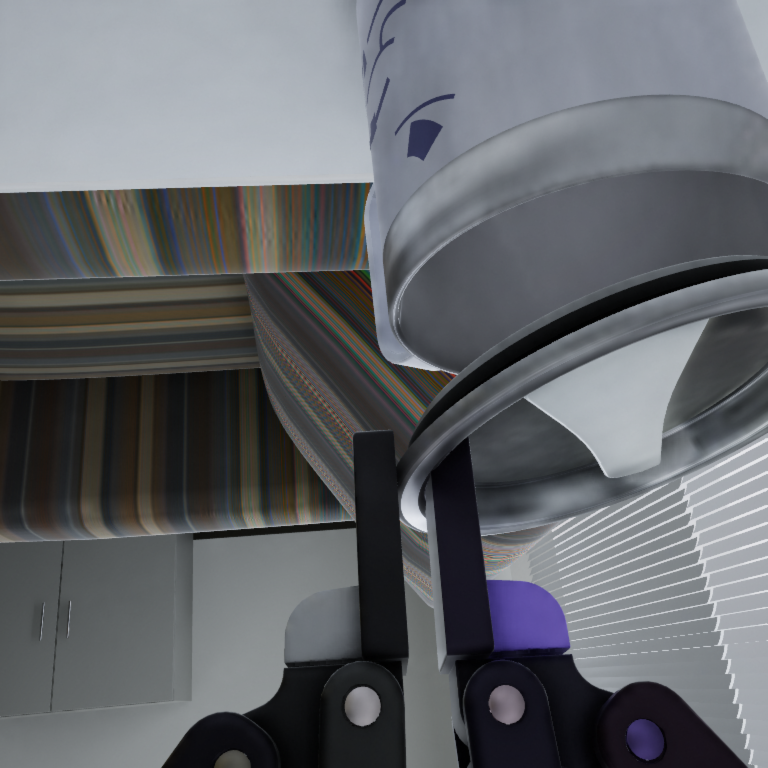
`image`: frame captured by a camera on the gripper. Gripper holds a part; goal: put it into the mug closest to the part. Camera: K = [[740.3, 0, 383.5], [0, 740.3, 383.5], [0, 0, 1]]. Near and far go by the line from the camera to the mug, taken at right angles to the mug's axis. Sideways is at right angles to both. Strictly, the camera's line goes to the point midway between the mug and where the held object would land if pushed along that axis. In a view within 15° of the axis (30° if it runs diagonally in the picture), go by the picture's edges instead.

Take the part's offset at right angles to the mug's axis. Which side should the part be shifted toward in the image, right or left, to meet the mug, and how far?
Right, 1.4 mm
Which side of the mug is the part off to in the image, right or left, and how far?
Left, 1.4 mm
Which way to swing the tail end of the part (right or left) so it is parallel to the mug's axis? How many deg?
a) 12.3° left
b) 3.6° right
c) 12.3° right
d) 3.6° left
a
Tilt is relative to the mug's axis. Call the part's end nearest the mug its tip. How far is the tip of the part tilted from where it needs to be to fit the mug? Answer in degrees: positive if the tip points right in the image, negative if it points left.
-12.3°
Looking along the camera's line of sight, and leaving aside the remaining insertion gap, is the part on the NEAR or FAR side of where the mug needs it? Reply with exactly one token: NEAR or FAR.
NEAR
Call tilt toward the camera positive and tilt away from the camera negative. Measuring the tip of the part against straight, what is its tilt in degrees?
-1.6°
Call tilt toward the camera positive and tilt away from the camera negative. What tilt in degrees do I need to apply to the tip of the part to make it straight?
+1.6°
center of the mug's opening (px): [592, 300]
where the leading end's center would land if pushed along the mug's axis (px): [580, 280]
